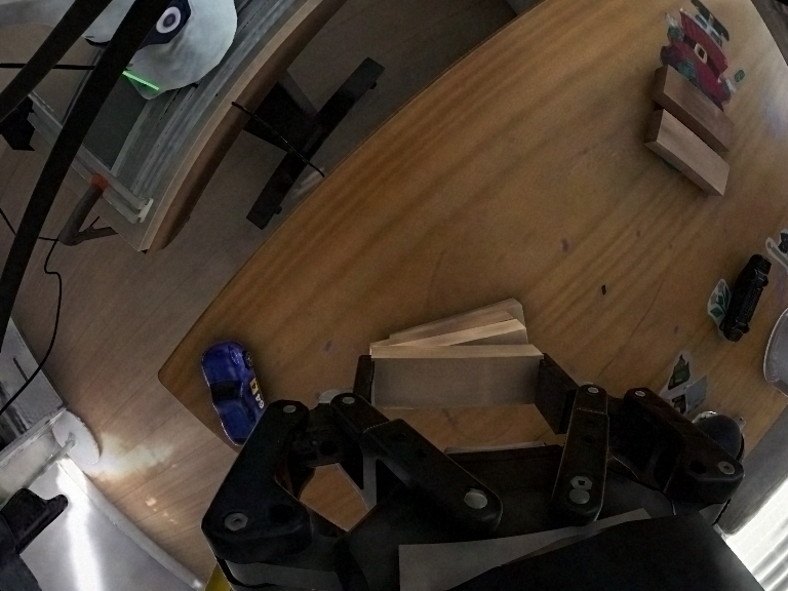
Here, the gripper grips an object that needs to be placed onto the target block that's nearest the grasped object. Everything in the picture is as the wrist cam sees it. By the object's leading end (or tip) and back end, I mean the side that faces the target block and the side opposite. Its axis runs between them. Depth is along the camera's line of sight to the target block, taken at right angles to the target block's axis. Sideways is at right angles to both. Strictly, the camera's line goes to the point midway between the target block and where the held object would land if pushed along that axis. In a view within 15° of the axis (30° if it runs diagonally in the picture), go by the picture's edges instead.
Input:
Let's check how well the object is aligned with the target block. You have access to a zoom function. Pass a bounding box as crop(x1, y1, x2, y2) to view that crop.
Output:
crop(320, 190, 620, 490)
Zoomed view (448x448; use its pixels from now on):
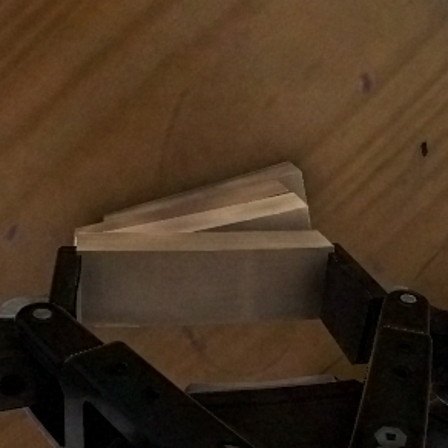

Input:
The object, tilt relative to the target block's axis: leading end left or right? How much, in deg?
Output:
left, 1°

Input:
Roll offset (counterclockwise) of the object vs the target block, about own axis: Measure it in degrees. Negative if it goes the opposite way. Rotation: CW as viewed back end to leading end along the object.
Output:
-12

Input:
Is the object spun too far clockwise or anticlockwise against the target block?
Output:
clockwise

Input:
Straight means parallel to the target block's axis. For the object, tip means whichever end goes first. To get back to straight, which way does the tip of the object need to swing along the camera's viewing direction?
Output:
Toward the camera

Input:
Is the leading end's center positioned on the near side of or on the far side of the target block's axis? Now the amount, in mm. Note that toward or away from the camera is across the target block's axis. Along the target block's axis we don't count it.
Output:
near side, 0.2 mm
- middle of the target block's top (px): (198, 266)
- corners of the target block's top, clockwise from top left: (71, 254), (309, 204), (314, 274), (88, 322)
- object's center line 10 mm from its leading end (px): (205, 282)
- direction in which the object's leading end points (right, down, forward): [-0.01, -0.22, 0.98]
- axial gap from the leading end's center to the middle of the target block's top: 1.9 mm
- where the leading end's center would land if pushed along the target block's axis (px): (198, 265)
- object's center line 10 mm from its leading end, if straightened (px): (205, 283)
